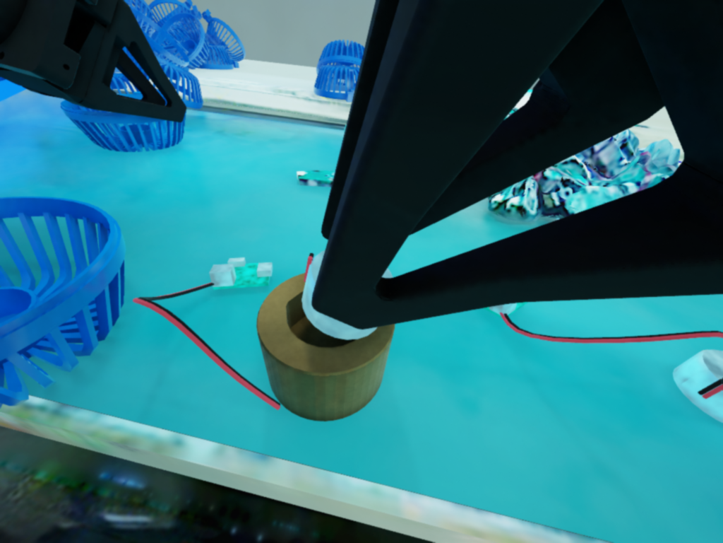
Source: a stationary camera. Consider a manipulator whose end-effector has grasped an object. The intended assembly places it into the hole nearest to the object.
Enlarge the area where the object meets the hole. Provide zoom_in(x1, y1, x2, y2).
zoom_in(270, 240, 450, 420)
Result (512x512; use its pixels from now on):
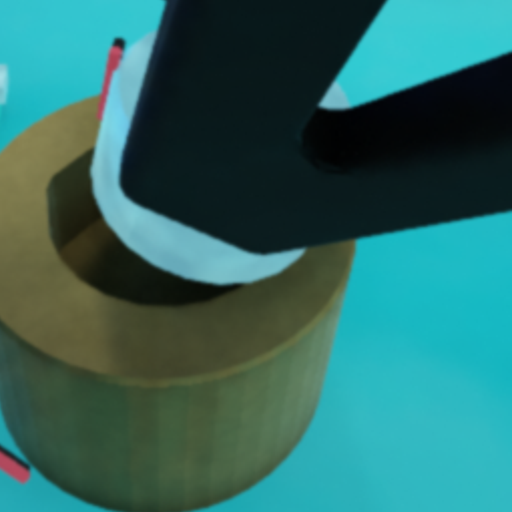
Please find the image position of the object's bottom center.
(209, 180)
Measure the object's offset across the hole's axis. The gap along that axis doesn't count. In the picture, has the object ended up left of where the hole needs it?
No
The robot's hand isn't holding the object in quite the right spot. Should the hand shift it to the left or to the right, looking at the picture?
It should shift it to the left.
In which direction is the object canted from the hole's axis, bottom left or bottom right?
Left
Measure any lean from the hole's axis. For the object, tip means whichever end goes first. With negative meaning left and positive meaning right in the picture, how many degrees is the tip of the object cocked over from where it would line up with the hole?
-11.9°
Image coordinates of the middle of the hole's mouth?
(165, 205)
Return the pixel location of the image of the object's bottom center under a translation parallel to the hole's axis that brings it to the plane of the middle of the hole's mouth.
(208, 203)
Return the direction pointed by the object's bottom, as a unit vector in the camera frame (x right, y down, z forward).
[-0.29, 0.69, 0.66]
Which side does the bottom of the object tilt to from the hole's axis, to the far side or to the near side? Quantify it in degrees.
Far side, 4.8°
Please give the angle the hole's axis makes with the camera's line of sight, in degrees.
42.3°
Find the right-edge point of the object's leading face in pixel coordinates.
(320, 198)
